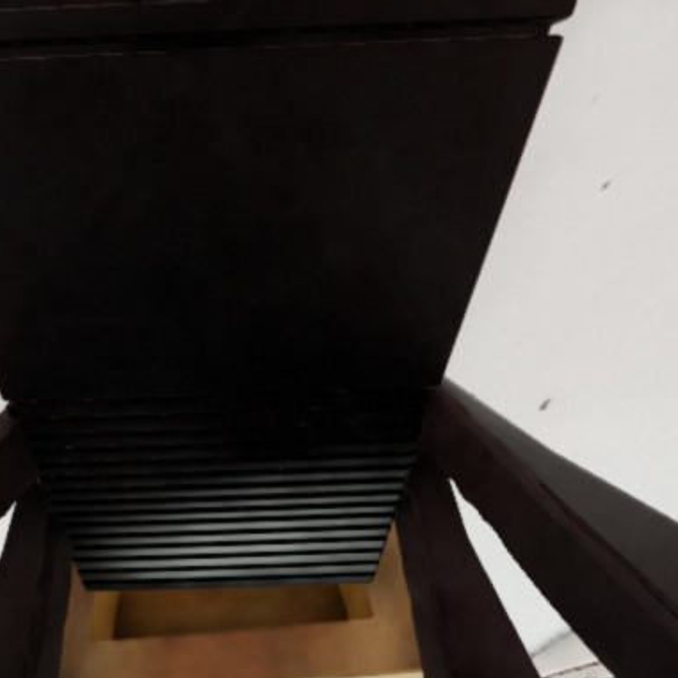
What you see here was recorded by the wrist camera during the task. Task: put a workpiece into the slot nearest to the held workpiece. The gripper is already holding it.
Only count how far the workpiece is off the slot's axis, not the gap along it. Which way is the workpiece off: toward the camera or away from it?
Away from the camera, 4.5 mm.

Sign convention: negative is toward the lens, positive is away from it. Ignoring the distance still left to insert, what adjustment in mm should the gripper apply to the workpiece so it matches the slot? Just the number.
-4.5

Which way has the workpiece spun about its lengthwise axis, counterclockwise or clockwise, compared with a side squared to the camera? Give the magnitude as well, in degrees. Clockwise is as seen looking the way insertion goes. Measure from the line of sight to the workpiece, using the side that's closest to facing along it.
clockwise, 1°

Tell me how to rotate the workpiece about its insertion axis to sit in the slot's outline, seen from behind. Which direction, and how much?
Counterclockwise, 3 degrees

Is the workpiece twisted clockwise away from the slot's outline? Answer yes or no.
Yes

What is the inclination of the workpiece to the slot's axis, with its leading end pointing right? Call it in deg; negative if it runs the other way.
-1

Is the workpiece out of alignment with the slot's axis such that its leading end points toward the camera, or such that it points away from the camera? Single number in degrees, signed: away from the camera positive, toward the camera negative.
-3

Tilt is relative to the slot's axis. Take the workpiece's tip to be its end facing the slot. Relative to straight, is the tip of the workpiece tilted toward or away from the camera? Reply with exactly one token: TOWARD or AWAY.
TOWARD
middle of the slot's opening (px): x=227, y=573
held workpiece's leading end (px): x=227, y=541
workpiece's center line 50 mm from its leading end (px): x=220, y=368
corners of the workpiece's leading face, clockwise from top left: x=110, y=505, x=343, y=498, x=375, y=586, x=83, y=595
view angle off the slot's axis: 29°
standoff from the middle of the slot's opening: 8.0 mm
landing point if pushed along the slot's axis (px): x=228, y=558
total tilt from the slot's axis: 3°
